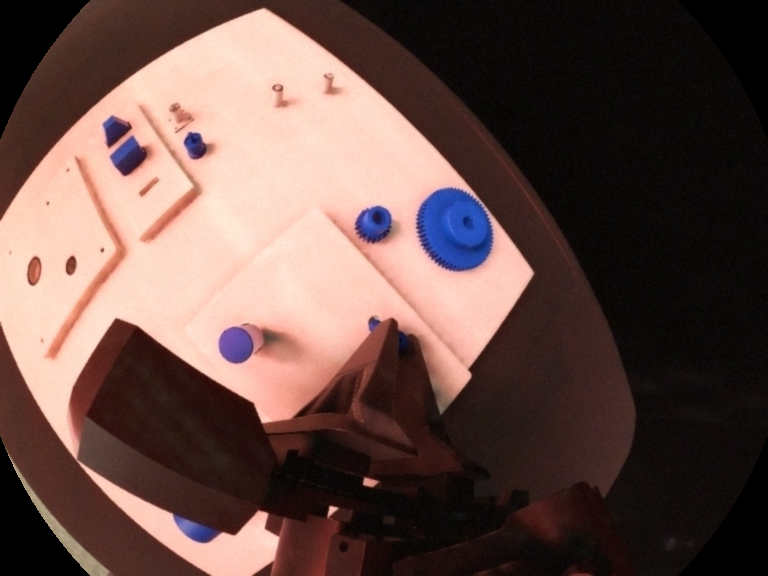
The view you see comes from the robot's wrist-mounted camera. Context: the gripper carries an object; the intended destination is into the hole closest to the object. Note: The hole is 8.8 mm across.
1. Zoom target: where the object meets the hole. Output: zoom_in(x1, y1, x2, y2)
zoom_in(300, 270, 400, 370)
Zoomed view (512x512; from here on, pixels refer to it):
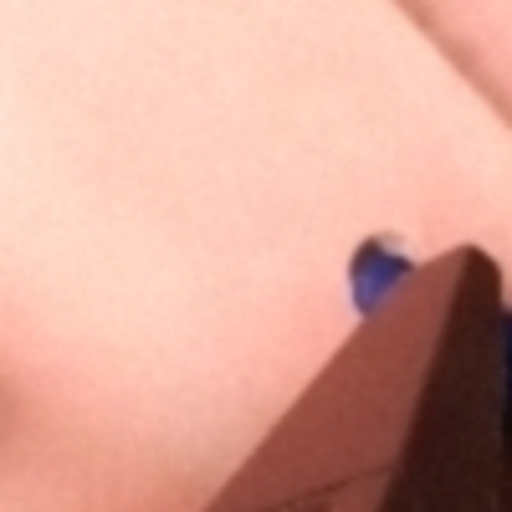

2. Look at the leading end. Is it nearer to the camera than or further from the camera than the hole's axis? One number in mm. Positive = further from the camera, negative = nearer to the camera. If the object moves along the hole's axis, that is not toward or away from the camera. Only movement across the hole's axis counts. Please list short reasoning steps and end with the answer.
Leading end at [384, 286], hole at [388, 271]
Gap along the axis ≈ 1.8 mm
Pushed straight in, it lands at [380, 285]
Its miss has a component of 7.4 px nearer to the camera
Scale that way ≈ 8.48 px/mm
Offset = 7.4 / 8.48 = 0.9 mm
Final answer: -0.9

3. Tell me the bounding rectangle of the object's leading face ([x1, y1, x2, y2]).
[350, 251, 417, 320]

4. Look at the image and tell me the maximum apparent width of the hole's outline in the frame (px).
78

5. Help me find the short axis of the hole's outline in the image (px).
74

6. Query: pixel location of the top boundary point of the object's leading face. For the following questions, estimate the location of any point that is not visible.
[391, 251]

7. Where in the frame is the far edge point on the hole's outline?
[426, 274]

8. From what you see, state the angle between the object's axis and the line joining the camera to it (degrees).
29

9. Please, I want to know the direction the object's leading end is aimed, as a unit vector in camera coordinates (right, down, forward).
[-0.40, -0.19, 0.90]

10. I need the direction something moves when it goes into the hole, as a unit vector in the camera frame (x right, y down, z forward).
[-0.31, 0.10, 0.94]
